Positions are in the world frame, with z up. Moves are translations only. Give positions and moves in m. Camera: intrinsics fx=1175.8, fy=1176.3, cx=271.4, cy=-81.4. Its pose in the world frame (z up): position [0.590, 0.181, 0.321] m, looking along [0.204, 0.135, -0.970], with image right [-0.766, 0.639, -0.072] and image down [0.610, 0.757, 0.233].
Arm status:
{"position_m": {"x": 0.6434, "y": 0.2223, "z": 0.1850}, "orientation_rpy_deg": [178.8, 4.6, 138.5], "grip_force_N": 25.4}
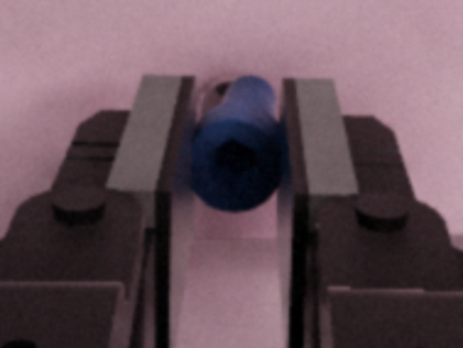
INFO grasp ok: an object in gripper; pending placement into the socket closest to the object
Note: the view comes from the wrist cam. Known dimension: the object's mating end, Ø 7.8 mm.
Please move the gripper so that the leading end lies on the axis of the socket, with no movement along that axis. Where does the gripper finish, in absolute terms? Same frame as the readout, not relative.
{"x": 0.6472, "y": 0.2219, "z": 0.1850}
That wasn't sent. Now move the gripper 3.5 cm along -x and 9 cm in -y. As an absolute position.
{"x": 0.6084, "y": 0.1323, "z": 0.1850}
